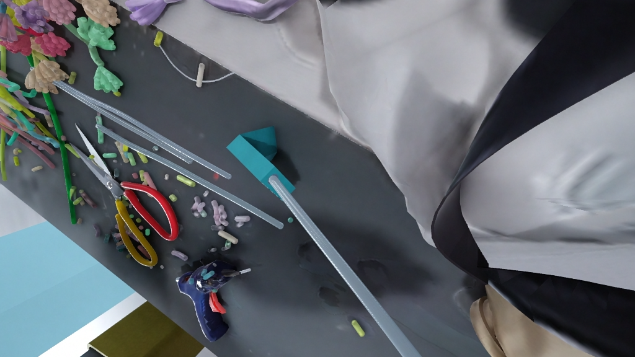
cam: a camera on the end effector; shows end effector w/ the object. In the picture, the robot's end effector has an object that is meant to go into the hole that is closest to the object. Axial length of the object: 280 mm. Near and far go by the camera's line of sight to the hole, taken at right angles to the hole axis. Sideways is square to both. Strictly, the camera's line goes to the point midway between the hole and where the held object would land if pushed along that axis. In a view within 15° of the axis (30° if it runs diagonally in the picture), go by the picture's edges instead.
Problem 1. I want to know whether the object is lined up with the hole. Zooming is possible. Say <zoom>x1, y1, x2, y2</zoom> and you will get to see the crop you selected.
<zoom>230, 130, 330, 230</zoom>
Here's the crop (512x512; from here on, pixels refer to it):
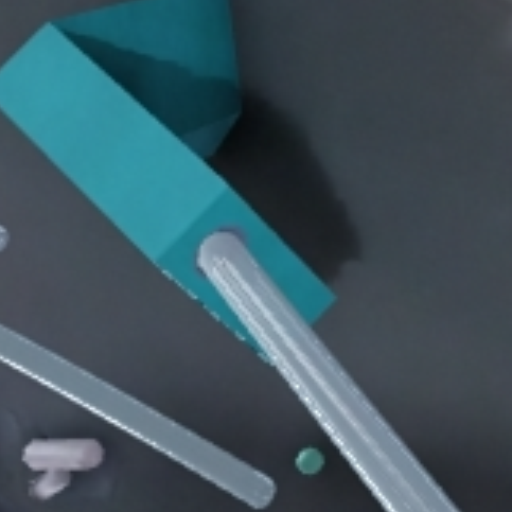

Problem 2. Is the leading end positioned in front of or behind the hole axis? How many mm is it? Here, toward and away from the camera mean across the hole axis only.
In front, 3.3 mm

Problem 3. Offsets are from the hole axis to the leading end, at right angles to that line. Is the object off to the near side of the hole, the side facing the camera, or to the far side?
near

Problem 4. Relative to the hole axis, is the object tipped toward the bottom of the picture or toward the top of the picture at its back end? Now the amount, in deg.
Down, 6°

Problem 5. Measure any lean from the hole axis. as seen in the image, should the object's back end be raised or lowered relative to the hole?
it should be raised.

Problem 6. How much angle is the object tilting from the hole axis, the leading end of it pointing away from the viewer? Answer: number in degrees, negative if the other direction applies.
+4

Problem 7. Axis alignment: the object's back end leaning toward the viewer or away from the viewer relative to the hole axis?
Toward

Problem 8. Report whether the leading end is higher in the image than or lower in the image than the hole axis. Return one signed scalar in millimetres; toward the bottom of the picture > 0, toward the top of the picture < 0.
-0.1

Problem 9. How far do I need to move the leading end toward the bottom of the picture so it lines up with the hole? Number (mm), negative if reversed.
+0.1

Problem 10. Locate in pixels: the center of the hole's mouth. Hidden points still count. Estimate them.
[220, 251]

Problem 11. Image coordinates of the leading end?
[212, 243]

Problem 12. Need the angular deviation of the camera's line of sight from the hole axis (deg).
49°

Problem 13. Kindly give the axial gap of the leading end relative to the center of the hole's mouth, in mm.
0.7 mm

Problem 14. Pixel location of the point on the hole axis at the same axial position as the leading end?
[223, 254]

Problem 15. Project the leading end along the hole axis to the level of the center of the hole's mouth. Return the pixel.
[210, 241]
